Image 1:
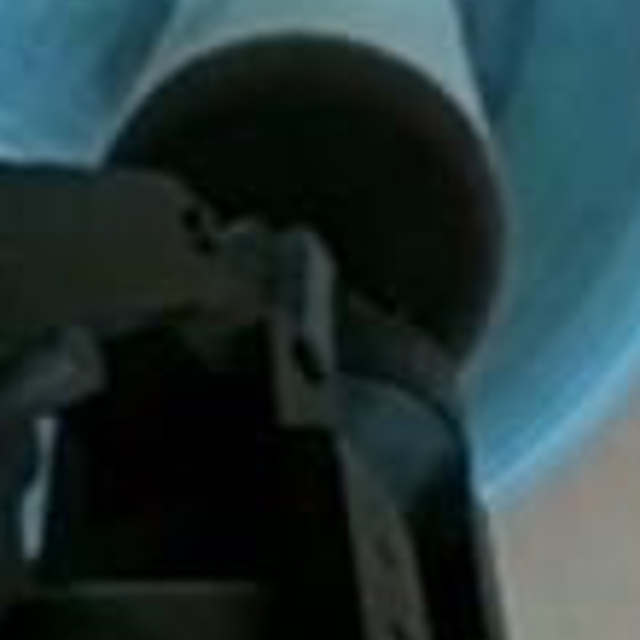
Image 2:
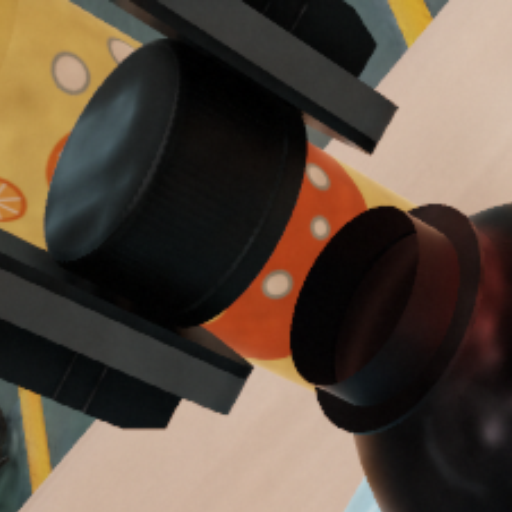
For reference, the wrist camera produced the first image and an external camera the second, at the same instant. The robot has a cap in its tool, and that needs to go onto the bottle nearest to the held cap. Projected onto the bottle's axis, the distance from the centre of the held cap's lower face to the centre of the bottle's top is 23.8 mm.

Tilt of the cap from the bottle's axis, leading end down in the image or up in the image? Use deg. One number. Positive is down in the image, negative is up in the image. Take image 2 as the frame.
1
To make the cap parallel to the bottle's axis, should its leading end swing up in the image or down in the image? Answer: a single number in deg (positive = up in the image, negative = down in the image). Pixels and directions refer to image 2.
1
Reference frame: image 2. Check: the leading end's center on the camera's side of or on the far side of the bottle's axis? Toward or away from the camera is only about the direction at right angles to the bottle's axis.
far side
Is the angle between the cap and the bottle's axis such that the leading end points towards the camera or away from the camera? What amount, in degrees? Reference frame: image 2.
towards, 2°
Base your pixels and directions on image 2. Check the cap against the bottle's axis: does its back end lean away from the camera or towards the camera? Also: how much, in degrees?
away, 2°
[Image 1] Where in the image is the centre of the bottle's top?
[289, 352]
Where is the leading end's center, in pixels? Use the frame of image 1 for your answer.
[335, 423]
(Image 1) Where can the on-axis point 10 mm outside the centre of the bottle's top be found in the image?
[286, 385]
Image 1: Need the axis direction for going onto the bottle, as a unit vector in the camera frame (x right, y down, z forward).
[0.01, -0.35, 0.94]
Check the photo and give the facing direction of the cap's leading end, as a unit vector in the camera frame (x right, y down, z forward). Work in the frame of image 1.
[-0.02, -0.35, 0.94]
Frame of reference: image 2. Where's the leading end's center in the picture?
[230, 213]
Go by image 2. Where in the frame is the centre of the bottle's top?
[392, 316]
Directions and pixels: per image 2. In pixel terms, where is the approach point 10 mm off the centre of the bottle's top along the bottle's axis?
[332, 285]
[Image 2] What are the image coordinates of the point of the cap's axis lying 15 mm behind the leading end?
[126, 157]
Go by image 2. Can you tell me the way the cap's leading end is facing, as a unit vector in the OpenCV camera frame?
[0.72, 0.36, 0.60]
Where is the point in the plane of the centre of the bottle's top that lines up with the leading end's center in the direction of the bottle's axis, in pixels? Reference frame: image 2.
[375, 290]
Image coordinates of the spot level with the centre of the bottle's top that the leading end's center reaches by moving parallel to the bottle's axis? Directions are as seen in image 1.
[337, 340]
